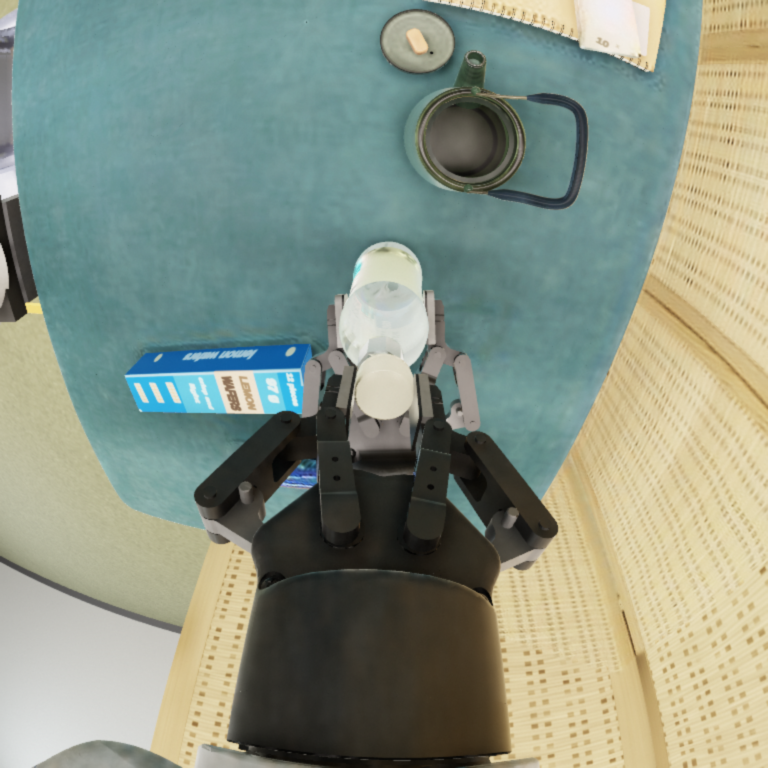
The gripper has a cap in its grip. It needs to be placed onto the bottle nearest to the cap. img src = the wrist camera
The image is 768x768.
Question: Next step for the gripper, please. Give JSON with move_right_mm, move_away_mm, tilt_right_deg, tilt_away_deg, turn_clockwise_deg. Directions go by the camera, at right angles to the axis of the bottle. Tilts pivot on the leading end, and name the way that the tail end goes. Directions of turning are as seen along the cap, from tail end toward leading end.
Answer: {"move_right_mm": -2.5, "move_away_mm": -3.5, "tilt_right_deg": 0, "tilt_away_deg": 4, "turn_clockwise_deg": 0}
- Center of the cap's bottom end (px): (384, 378)
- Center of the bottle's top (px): (380, 369)
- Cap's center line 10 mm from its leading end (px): (384, 387)
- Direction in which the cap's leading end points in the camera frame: [0.02, -0.51, 0.86]
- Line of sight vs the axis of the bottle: 33°
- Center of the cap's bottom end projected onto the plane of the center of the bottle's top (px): (384, 375)
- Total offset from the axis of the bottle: 4.3 mm
